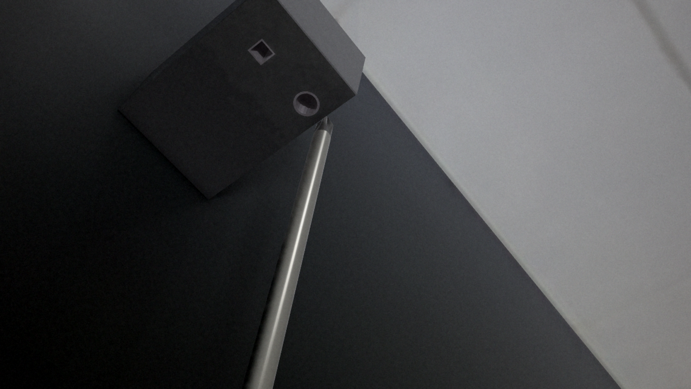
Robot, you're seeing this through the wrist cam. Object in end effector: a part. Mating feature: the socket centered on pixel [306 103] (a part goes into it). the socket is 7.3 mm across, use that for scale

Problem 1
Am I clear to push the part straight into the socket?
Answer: Not yet. Move the part 7.6 mm left and 2.8 mm away from the camera. Then guide it straight in.
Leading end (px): [326, 118]
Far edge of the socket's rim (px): [303, 113]
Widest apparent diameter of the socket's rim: 22 px
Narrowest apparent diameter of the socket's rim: 20 px
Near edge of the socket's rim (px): [309, 94]
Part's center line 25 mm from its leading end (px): [316, 157]
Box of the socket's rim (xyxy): [295, 93, 317, 114]
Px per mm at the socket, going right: 3.1
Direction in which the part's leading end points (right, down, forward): [0.09, -0.54, 0.84]
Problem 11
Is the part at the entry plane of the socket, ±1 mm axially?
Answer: No
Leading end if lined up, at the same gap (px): [301, 117]
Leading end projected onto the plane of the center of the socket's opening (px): [330, 104]
